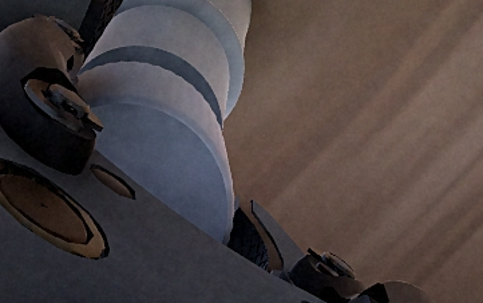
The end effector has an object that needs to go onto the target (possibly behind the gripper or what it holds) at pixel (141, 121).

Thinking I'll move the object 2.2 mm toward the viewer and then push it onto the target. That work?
No. Swing the object's back end 4 degrees to the left and 13 degrees away from the viewer, pivoting on its leading end. Then make that move, and guide it straight on.

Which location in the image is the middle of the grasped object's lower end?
(128, 157)

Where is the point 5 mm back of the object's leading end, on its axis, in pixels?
(127, 167)

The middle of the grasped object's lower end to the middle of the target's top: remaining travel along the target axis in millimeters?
10.5 mm

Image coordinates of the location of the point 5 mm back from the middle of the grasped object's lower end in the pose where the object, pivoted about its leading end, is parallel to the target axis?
(124, 171)

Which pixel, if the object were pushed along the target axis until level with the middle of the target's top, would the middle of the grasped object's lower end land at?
(137, 130)
